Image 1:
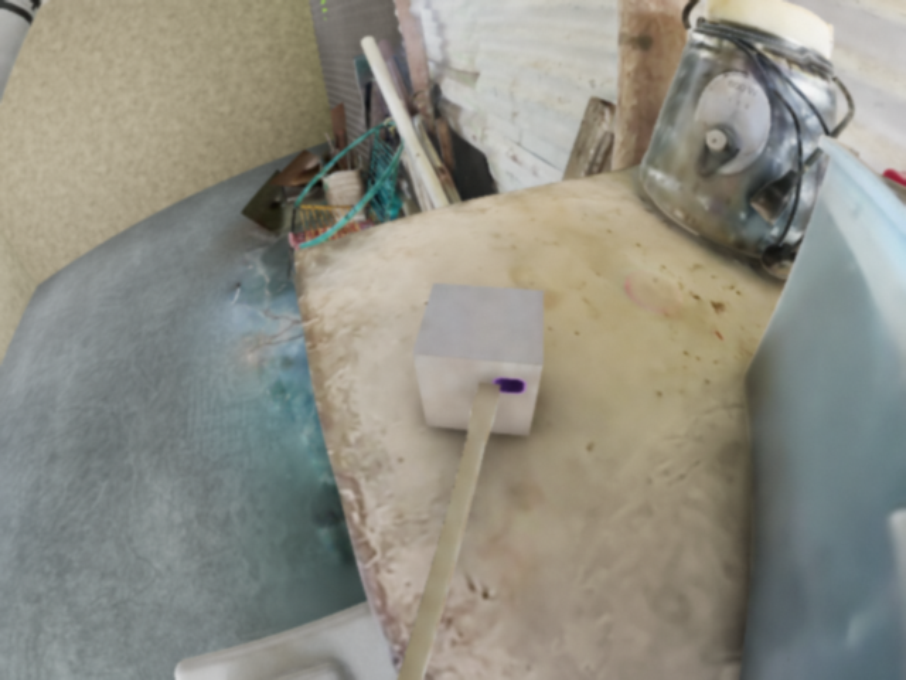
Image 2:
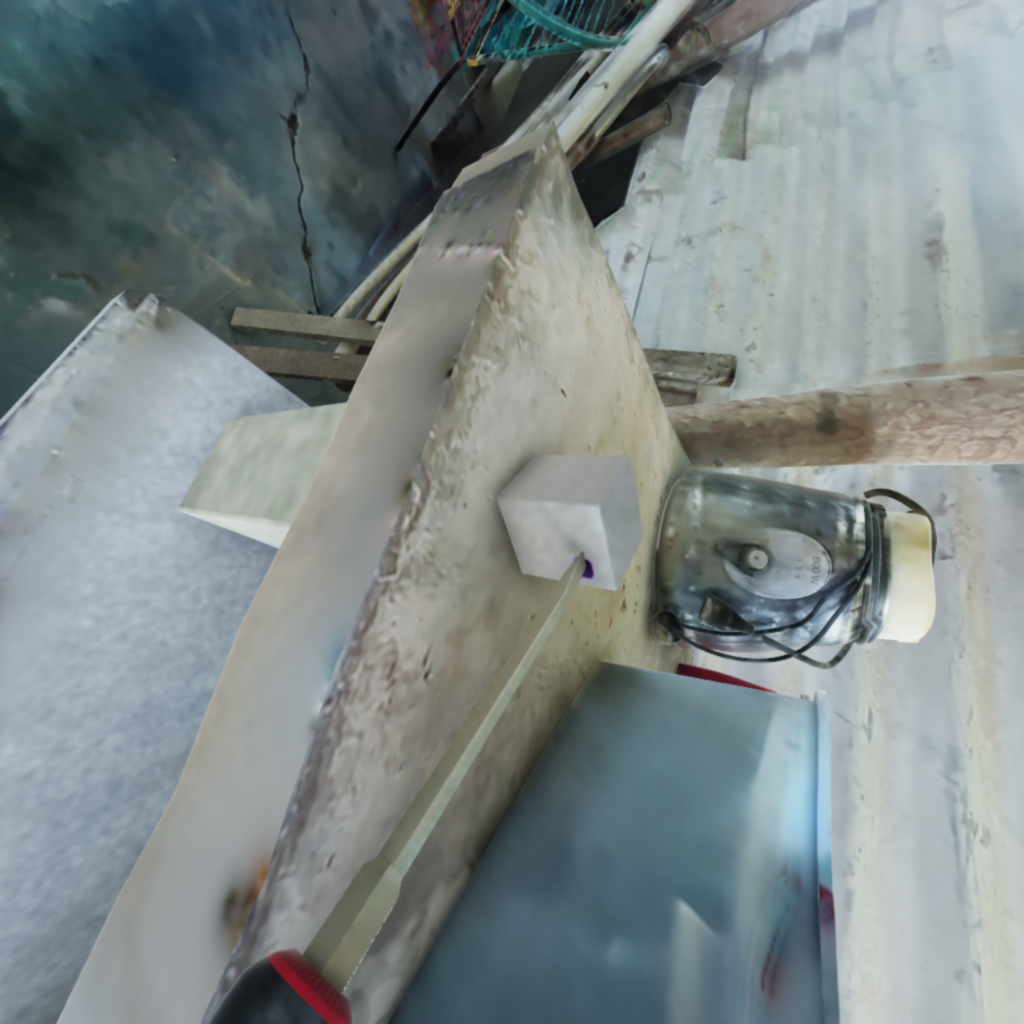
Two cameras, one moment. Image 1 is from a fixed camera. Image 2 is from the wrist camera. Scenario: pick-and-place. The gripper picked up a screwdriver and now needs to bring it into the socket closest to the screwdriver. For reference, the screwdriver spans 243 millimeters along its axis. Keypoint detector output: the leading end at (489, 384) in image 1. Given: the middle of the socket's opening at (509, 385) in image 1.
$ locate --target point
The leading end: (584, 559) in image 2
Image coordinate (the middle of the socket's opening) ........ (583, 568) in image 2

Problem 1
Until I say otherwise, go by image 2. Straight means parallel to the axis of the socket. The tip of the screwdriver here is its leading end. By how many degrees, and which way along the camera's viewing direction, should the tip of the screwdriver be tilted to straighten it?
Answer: 5° toward the camera

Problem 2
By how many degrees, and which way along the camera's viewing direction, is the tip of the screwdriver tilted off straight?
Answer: 5° away from the camera
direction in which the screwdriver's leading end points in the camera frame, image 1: [0.24, -0.69, 0.68]
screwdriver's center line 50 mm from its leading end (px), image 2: (530, 645)
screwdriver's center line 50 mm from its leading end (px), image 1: (457, 515)
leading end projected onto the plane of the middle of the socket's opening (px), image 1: (490, 380)
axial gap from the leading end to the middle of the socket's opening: 1.6 mm

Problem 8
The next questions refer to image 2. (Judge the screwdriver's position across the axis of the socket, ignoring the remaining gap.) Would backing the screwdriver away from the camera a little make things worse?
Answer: No
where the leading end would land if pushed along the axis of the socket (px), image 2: (585, 556)
